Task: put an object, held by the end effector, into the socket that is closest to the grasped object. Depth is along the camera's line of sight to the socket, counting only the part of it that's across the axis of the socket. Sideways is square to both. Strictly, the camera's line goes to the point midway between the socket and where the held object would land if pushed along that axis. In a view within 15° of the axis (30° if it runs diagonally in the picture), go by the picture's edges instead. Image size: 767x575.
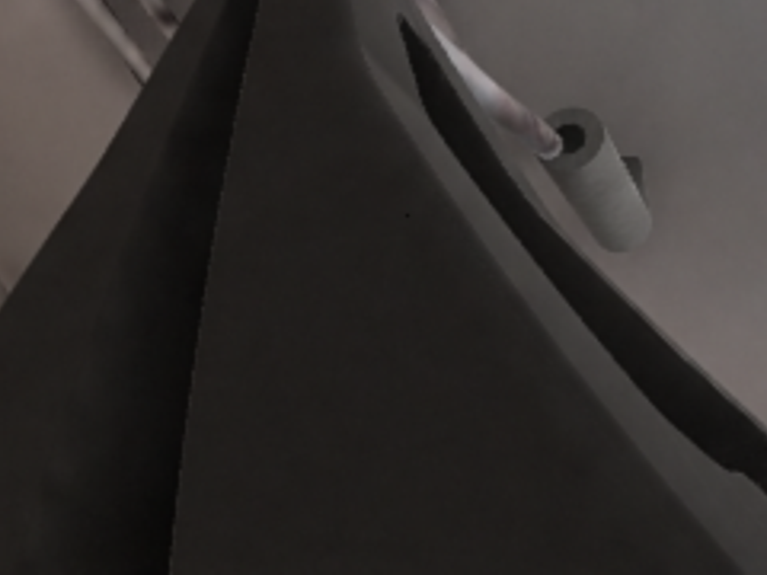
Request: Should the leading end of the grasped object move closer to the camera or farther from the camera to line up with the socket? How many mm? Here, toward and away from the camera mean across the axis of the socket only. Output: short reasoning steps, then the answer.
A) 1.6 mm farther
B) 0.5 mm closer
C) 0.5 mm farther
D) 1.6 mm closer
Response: Leading end at (548, 145), socket at (568, 138)
Gap along the axis ≈ 4.0 mm
Pushed straight in, it lands at (555, 155)
Its miss has a component of 7.6 px closer to the camera
Scale that way ≈ 4.87 px/mm
Offset = 7.6 / 4.87 = 1.6 mm
=> A
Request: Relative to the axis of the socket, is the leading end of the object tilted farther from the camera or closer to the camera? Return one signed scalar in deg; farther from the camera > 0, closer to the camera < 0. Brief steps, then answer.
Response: Leading end at (548, 145)
30 mm back along its center line: (481, 95)
If it were straight, that would be at (490, 55)
The difference has a component of 27.5 px closer to the camera
At about 5.6 px/mm, that's 27.5 / 5.6 = 4.9 mm
Its back end leans asin(4.9 / 30) = 9° that way, so its leading end points farther from the camera
=> 9
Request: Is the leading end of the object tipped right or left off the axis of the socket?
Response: Right
